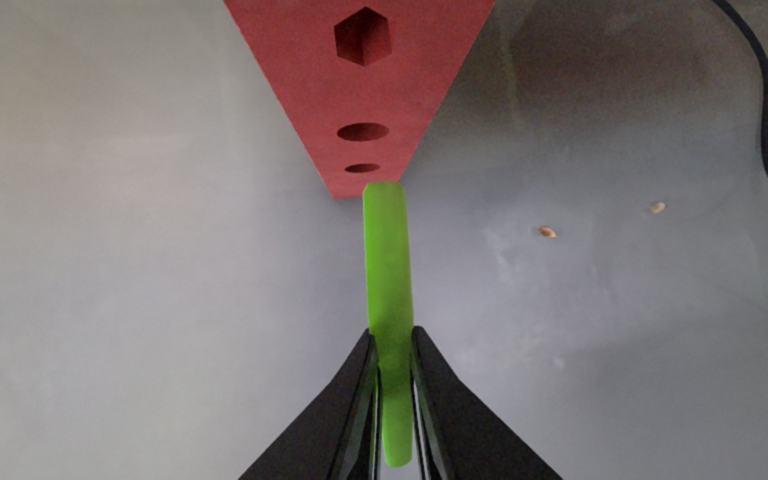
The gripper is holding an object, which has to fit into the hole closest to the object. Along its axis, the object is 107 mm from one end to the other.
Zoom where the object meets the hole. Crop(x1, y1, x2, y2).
crop(180, 0, 520, 340)
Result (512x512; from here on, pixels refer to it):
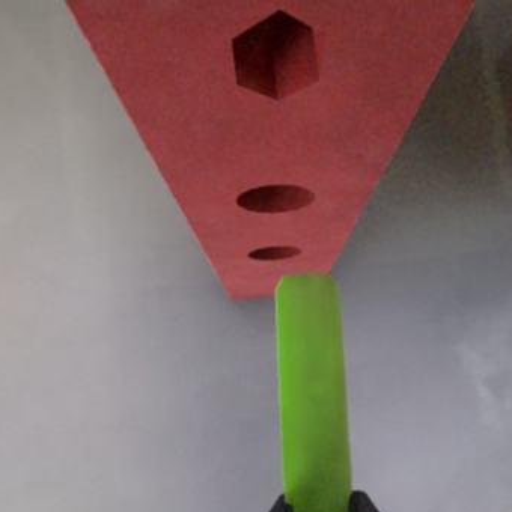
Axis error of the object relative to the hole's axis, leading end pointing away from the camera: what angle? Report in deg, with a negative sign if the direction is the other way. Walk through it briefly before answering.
Leading end at x=306, y=276
50 mm back along its center line: x=318, y=476
If it were straight, that would be at x=335, y=481
The difference has a component of 5.5 px further from the camera
At about 1.25 px/mm, that's 5.5 / 1.25 = 4.4 mm
Its tail end leans asin(4.4 / 50) = 5° that way, so its leading end points nearer to the camera
Answer: -5
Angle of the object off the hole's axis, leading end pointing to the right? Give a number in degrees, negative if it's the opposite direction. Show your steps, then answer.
Leading end at x=306, y=276
50 mm back along its center line: x=318, y=476
If it were straight, that would be at x=335, y=481
The difference has a component of 16.2 px to the left
At about 4.07 px/mm, that's 16.2 / 4.07 = 4.0 mm
Its tail end leans asin(4.0 / 50) = 5° that way, so its leading end points to the right
Answer: +5
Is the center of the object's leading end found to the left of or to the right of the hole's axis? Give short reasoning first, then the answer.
Leading end at x=306, y=276, hole at x=276, y=199
Gap along the axis ≈ 22.2 mm
Pushed straight in, it lands at x=294, y=186
Its miss has a component of 19.7 px to the right
Scale that way ≈ 3.96 px/mm
Offset = 19.7 / 3.96 = 5.0 mm
Answer: Right
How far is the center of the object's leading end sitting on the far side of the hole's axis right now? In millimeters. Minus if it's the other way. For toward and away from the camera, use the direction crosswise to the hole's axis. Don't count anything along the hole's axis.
-5.4
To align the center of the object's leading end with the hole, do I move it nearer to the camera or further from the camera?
Further
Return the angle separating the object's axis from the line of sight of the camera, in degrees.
80 degrees
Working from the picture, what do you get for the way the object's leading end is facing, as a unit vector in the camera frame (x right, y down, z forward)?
[-0.06, -1.00, -0.06]
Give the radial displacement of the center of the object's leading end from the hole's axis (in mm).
7.3 mm
